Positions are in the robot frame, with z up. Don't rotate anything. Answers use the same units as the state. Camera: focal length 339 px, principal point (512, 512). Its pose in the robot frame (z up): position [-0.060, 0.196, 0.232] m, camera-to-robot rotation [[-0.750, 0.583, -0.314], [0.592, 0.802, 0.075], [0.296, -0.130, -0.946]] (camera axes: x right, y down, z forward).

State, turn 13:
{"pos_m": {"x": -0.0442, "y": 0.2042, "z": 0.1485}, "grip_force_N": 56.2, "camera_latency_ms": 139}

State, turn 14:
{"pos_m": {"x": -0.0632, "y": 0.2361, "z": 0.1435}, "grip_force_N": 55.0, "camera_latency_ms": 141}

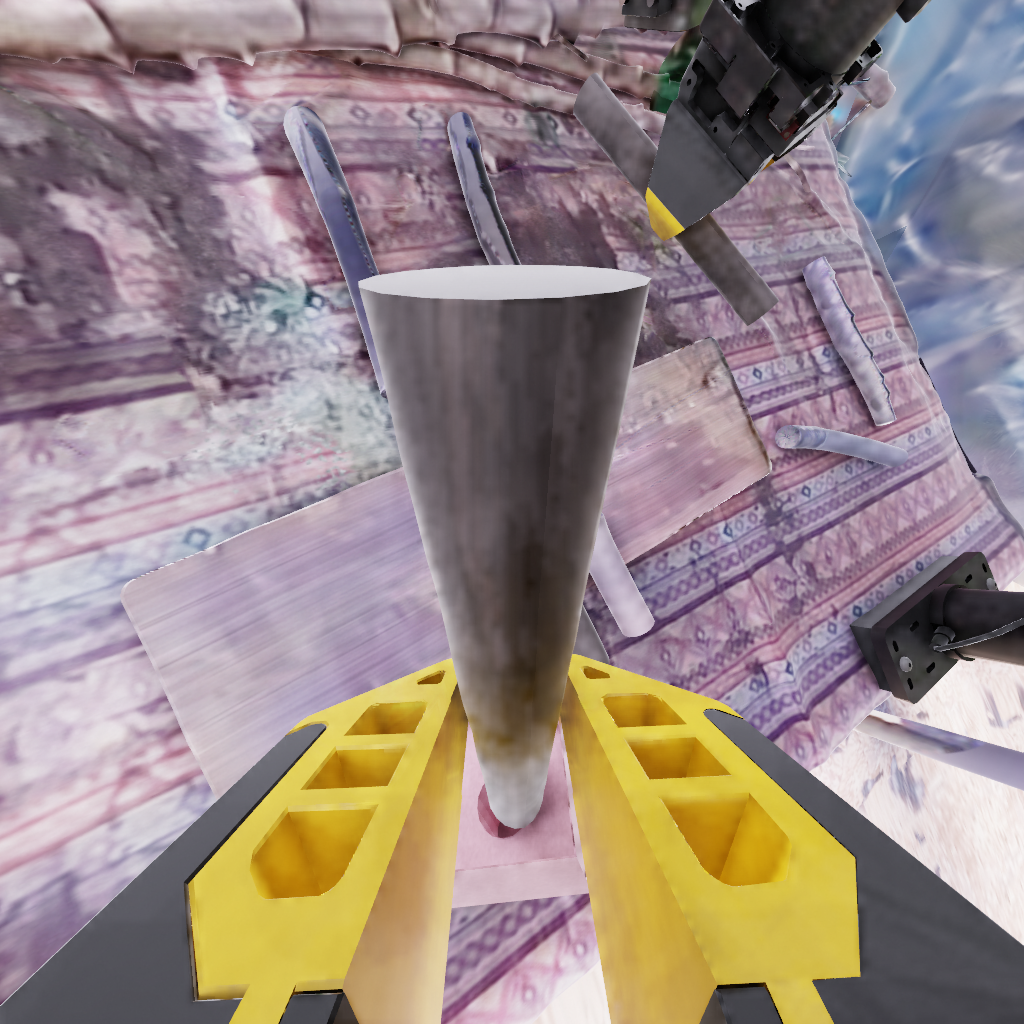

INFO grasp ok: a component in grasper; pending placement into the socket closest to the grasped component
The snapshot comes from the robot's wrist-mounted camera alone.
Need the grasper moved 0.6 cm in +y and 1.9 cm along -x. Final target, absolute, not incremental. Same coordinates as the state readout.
{"x": -0.0822, "y": 0.2421, "z": 0.1435}
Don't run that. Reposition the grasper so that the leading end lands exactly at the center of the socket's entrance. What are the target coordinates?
{"x": -0.0572, "y": 0.2388, "z": 0.1382}
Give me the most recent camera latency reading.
141 ms
